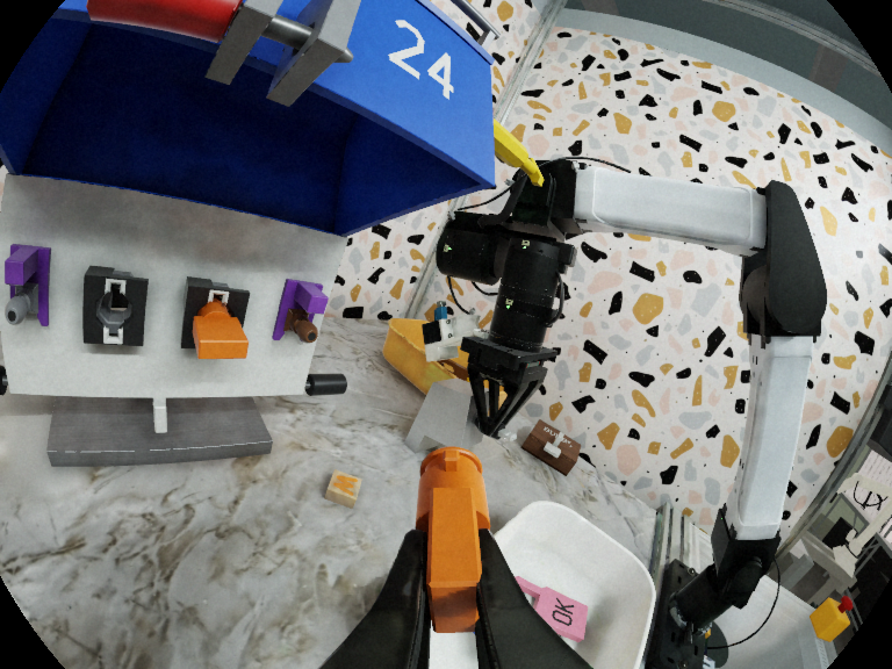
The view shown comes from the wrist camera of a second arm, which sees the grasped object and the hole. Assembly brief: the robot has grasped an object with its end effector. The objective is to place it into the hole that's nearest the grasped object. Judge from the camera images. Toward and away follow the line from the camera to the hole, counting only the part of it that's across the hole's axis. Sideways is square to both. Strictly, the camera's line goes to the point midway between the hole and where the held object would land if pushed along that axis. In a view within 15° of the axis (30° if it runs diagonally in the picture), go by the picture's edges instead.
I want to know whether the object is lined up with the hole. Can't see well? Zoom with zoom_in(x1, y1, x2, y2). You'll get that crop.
zoom_in(420, 370, 540, 490)
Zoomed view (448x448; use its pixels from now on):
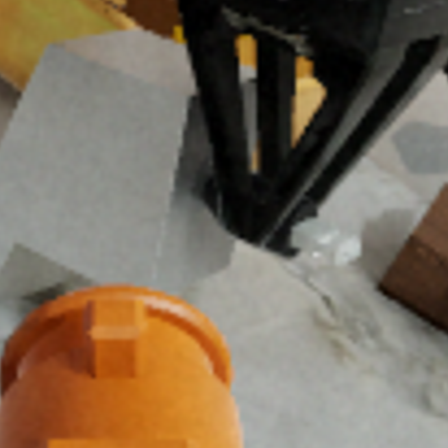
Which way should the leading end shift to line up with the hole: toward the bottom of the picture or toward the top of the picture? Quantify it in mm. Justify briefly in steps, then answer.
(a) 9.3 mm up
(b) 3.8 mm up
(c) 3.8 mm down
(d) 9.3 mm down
Leading end at (209, 188), hole at (213, 176)
Gap along the axis ≈ 1.3 mm
Pushed straight in, it lands at (206, 187)
Its miss has a component of 12.8 px toward the bottom of the picture
Scale that way ≈ 3.33 px/mm
Offset = 12.8 / 3.33 = 3.8 mm
Answer: b
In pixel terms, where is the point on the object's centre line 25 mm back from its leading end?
(279, 221)
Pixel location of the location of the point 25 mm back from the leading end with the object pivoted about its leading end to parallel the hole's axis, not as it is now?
(280, 217)
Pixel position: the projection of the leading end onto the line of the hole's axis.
(217, 178)
